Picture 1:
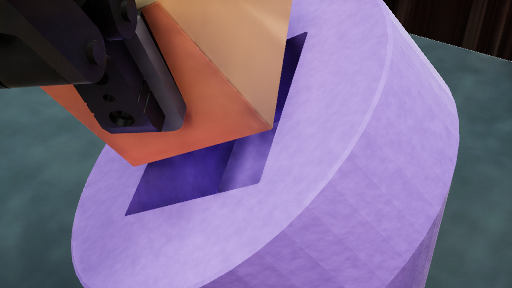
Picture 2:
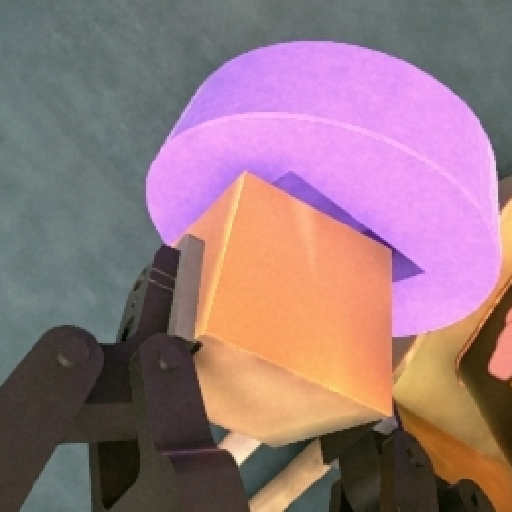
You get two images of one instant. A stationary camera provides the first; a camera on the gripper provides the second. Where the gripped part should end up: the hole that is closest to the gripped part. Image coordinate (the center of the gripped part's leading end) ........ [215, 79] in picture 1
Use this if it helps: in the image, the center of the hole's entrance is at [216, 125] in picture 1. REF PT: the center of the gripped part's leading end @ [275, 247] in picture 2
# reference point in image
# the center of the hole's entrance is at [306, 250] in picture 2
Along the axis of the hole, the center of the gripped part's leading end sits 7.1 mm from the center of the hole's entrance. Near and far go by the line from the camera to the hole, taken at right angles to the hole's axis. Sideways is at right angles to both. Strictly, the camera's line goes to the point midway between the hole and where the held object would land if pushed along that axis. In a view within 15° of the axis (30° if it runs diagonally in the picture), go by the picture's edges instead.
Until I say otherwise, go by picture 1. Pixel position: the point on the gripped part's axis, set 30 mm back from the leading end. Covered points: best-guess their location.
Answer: [150, 14]

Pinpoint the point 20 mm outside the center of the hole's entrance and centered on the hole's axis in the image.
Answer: [170, 81]

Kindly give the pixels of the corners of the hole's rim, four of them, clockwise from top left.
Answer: [183, 81], [309, 30], [259, 182], [122, 219]

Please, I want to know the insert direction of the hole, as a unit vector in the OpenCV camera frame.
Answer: [0.61, 0.61, 0.51]

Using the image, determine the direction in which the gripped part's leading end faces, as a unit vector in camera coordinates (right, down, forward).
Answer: [0.56, 0.54, 0.62]

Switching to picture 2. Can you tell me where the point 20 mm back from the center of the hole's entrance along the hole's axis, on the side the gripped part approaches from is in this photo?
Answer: [292, 301]

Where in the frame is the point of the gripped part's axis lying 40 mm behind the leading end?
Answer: [256, 371]

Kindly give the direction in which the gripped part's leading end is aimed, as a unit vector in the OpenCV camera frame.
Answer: [0.15, -0.70, 0.70]

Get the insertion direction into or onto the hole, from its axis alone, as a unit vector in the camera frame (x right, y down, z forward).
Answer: [0.29, -0.69, 0.66]

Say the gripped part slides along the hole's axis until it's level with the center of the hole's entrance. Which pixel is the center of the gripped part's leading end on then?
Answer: [280, 230]

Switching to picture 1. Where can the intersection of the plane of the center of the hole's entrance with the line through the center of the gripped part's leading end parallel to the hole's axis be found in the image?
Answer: [229, 94]

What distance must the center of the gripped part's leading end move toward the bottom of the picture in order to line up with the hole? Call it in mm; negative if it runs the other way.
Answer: 9.5

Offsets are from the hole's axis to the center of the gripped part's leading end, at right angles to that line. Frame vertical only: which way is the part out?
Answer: Toward the top

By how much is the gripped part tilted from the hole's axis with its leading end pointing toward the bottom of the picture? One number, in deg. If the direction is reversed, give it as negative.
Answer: 0

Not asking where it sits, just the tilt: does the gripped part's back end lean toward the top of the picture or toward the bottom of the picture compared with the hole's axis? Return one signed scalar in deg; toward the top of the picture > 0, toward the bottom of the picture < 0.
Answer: 0

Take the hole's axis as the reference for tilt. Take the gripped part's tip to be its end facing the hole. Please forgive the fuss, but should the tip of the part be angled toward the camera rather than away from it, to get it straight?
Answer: Yes

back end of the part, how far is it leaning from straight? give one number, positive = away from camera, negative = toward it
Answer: -8°

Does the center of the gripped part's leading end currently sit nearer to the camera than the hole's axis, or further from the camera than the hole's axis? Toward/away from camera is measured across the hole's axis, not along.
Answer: further

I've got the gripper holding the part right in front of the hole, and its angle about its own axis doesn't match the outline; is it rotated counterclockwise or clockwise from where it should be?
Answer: It's rotated 4° counterclockwise from where it should be.
